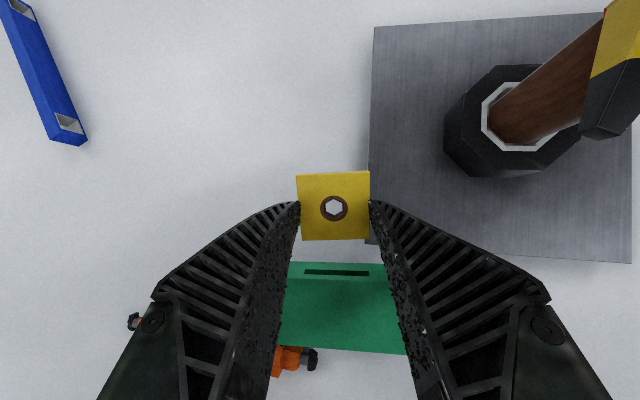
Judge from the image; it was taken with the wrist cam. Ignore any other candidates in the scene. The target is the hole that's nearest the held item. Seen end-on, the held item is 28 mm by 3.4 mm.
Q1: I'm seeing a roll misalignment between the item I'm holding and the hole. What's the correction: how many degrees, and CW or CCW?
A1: 5° CW

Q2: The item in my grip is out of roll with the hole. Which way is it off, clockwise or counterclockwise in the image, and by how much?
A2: Counterclockwise, by 5°.

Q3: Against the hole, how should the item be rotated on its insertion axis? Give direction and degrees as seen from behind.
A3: Clockwise 5°

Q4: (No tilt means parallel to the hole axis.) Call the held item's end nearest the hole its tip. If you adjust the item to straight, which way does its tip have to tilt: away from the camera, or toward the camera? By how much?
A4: Toward the camera, 3 degrees
